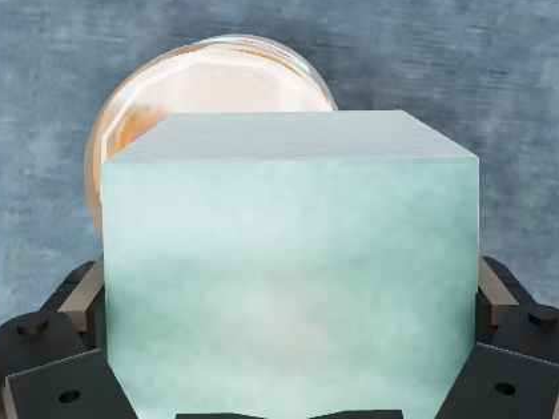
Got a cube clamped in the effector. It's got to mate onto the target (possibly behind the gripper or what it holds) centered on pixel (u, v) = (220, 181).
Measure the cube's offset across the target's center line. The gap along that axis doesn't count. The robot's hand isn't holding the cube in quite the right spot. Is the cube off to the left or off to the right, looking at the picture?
It's off to the right.

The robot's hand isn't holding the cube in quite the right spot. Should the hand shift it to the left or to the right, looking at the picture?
It should shift it to the left.

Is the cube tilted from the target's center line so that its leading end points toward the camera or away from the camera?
Away

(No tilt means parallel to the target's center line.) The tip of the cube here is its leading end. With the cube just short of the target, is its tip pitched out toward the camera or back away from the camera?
Back away from the camera

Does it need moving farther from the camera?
No.
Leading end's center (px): (288, 226)
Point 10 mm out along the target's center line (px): (216, 192)
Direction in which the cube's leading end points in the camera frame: [-0.03, -0.09, 1.00]
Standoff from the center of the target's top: 4 mm
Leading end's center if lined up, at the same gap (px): (219, 185)
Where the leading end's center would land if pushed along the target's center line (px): (289, 222)
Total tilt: 4.8°
